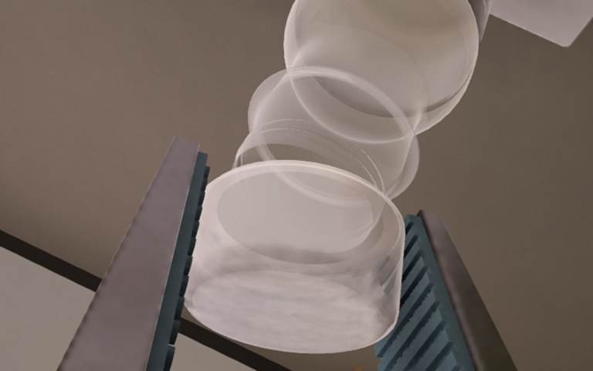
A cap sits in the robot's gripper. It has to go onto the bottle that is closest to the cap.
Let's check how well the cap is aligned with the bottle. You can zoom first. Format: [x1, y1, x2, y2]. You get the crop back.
[140, 60, 440, 360]
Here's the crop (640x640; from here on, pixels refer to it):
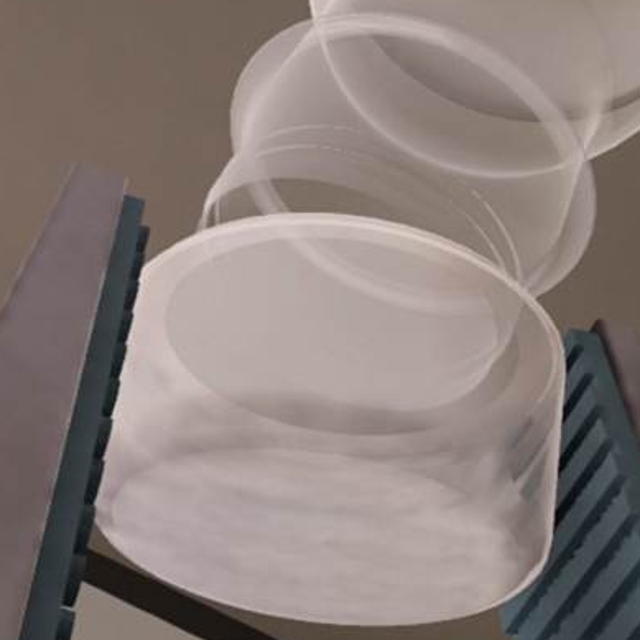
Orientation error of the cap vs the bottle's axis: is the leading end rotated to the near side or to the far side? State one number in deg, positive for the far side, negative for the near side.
-2
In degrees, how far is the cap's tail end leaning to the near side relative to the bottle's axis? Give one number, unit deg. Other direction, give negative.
-2
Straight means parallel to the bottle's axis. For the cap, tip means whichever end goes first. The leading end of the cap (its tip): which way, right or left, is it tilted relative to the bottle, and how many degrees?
Left, 15°
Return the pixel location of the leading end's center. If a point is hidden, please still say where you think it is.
(339, 348)
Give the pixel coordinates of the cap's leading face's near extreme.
(408, 217)
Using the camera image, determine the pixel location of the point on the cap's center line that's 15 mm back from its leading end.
(321, 491)
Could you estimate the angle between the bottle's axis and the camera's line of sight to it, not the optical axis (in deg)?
51
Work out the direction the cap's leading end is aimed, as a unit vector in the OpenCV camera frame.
[0.11, -0.80, 0.60]
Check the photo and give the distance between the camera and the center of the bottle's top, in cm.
11.4 cm
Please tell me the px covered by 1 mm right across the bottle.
9.9
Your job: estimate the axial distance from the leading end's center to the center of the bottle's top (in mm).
8.1
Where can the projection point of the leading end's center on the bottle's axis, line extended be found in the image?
(321, 341)
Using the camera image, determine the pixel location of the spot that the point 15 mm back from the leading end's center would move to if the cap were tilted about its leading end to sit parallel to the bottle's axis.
(279, 474)
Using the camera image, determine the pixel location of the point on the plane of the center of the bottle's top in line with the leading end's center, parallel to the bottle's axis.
(368, 289)
